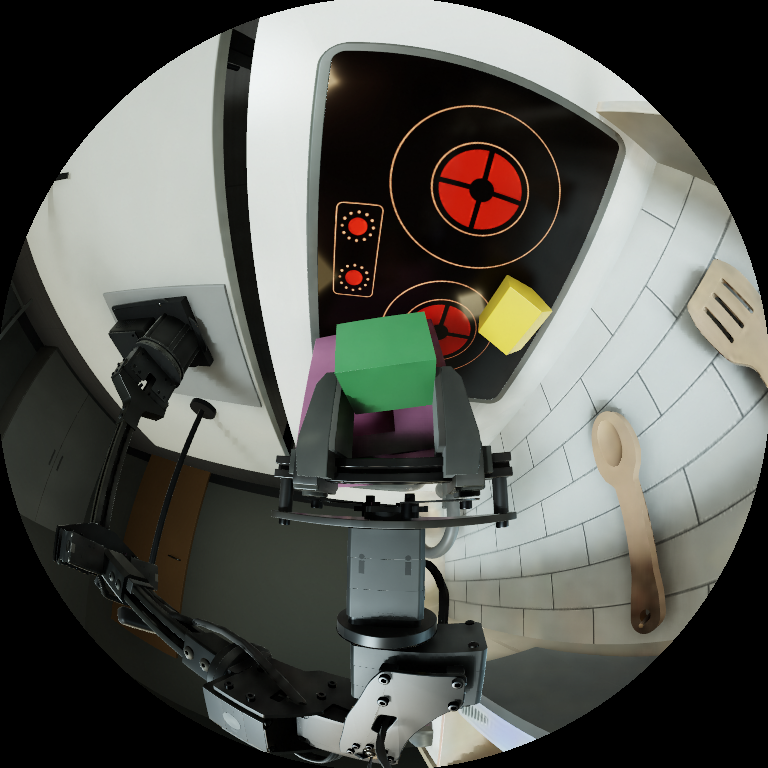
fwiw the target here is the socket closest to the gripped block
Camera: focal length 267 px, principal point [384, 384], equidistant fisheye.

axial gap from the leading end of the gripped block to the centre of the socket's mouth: 16 mm
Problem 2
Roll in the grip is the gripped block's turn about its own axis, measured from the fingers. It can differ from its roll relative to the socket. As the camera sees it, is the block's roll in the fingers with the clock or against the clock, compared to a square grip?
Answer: against the clock
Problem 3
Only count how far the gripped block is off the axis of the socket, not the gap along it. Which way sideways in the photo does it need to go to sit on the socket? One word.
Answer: left
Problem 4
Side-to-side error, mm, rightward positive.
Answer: 23 mm
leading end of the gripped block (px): [391, 387]
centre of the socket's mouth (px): [355, 413]
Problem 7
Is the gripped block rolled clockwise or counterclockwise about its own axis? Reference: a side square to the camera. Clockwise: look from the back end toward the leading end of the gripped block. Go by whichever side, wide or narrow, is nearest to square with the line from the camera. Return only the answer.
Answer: clockwise
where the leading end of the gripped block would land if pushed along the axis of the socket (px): [396, 405]
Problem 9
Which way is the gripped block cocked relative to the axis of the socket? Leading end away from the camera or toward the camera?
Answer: away
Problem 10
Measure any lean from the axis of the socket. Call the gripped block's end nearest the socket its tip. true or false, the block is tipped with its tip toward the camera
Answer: false
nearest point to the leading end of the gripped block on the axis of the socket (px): [347, 395]
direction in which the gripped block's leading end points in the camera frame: [0.13, 0.52, 0.84]
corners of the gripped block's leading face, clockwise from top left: [354, 371], [425, 361], [433, 404], [355, 414]
